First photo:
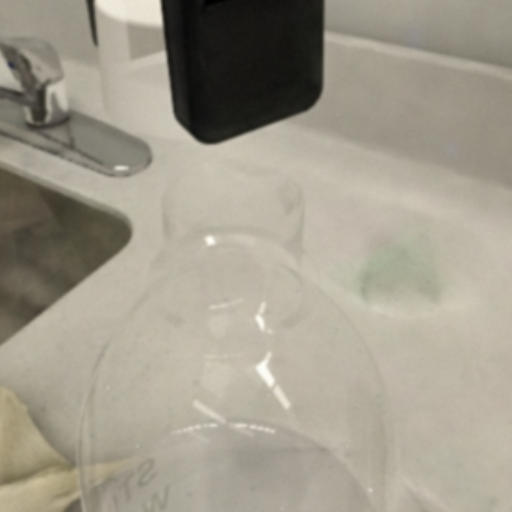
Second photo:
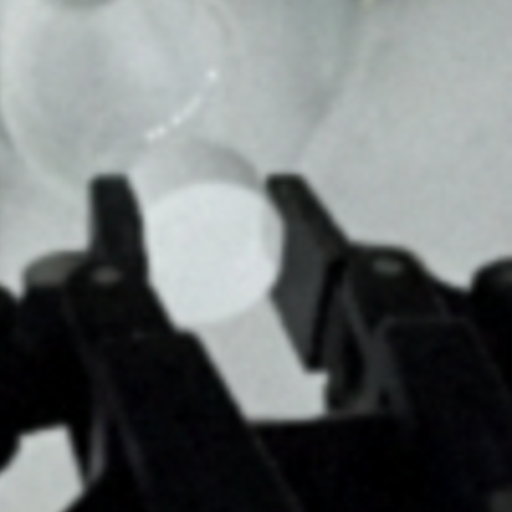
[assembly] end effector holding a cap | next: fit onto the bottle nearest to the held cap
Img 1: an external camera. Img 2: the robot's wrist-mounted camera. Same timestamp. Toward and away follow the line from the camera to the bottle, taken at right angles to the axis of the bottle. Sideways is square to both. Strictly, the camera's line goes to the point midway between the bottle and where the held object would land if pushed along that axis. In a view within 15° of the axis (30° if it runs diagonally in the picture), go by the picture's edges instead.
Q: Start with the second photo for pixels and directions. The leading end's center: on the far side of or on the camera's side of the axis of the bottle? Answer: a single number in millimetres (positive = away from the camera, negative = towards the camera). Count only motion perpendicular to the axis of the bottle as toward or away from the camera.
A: -4.5

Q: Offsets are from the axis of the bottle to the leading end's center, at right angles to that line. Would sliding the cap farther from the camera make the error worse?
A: No

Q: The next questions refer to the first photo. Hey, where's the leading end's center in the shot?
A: (192, 95)

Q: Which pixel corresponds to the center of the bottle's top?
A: (232, 273)

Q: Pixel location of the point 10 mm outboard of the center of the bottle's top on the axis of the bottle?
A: (232, 232)

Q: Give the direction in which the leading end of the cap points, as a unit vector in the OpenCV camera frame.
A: [0.05, 0.85, 0.53]

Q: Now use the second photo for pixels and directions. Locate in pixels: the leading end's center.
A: (190, 209)

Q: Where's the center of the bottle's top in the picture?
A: (149, 156)

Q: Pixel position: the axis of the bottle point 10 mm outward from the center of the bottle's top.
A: (154, 174)

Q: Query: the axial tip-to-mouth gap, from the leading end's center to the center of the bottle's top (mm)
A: 38.4 mm

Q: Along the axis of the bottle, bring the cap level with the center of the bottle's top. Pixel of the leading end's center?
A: (161, 133)

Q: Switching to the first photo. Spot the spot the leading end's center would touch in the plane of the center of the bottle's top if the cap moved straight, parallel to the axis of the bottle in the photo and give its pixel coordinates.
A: (199, 275)
